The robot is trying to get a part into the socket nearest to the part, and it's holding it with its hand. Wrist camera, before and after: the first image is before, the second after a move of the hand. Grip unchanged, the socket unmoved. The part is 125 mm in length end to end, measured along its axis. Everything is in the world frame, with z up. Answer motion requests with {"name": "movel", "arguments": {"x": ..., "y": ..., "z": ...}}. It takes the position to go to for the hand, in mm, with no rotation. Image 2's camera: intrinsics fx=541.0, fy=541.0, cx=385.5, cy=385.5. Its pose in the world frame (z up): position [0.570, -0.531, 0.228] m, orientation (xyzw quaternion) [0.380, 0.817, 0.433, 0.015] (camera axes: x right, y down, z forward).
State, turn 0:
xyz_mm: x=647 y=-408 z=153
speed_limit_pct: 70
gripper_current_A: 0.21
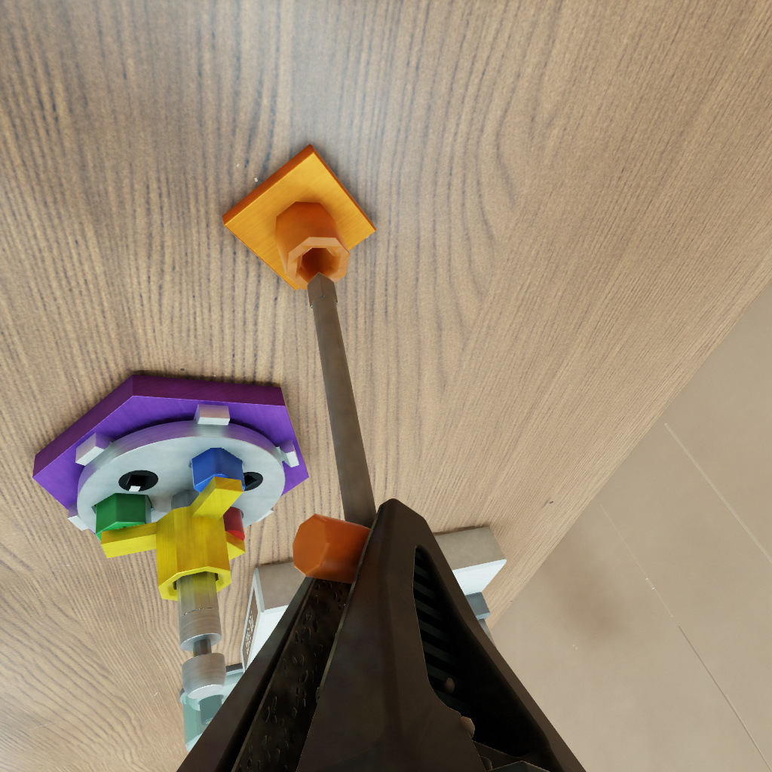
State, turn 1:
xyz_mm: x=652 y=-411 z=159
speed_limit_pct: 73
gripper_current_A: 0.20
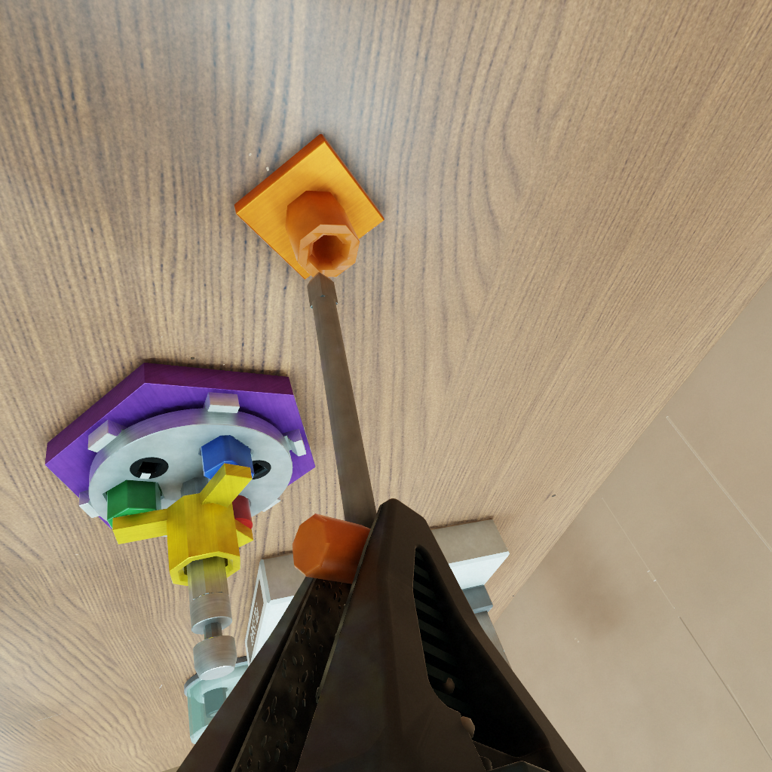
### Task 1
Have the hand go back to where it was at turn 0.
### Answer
{"name": "movel", "arguments": {"x": 647, "y": -408, "z": 153}}
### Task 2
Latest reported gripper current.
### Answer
0.20 A
